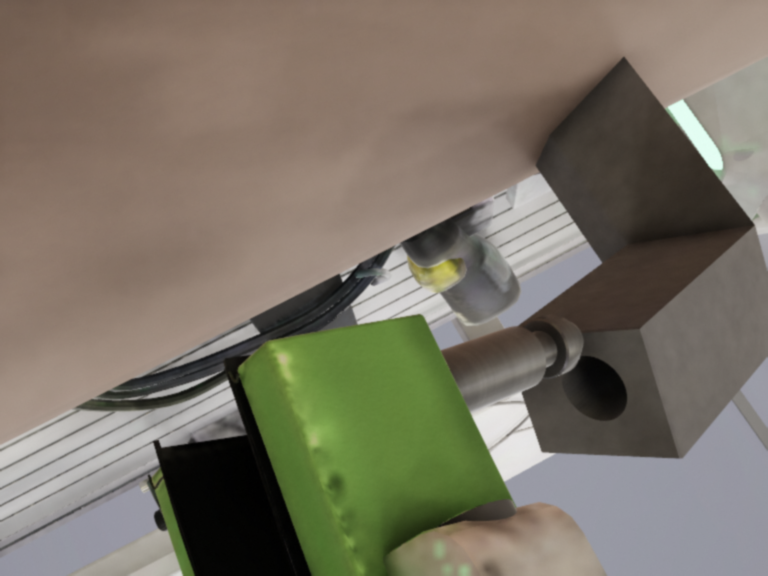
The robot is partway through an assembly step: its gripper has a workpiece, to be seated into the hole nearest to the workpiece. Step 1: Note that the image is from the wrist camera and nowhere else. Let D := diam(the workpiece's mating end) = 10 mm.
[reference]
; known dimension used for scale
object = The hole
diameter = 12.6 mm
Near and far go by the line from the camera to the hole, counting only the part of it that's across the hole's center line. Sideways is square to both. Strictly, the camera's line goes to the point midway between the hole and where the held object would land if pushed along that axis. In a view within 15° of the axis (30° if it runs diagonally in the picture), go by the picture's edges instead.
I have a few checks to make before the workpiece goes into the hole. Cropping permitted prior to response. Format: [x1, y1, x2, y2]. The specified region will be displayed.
[390, 140, 710, 460]
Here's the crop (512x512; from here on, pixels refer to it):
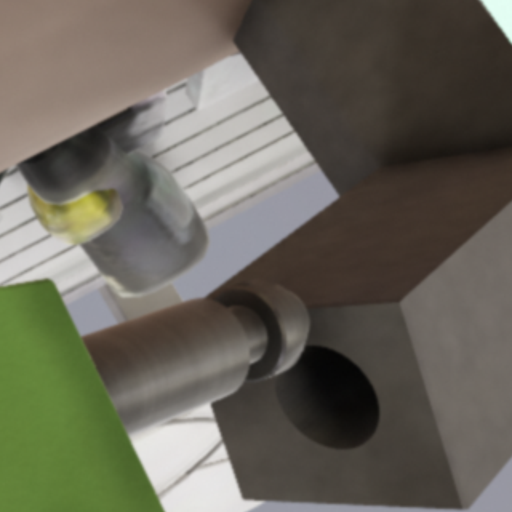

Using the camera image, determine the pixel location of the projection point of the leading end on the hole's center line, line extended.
(304, 418)

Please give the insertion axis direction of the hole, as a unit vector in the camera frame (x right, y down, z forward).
[0.65, -0.37, 0.67]

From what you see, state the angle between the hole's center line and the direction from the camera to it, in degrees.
41

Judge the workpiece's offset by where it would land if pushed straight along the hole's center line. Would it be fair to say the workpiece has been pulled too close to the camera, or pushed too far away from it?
pulled

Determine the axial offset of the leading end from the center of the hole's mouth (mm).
4.8

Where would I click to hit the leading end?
(284, 318)

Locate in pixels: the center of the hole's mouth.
(325, 397)

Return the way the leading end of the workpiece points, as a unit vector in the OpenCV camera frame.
[0.70, -0.17, 0.70]

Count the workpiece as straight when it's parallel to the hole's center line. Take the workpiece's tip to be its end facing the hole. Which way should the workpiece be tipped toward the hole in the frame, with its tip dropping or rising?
rising

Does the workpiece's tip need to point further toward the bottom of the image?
No

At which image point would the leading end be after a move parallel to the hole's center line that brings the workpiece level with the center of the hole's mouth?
(307, 299)

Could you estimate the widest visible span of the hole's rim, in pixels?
119

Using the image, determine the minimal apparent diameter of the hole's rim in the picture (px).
87
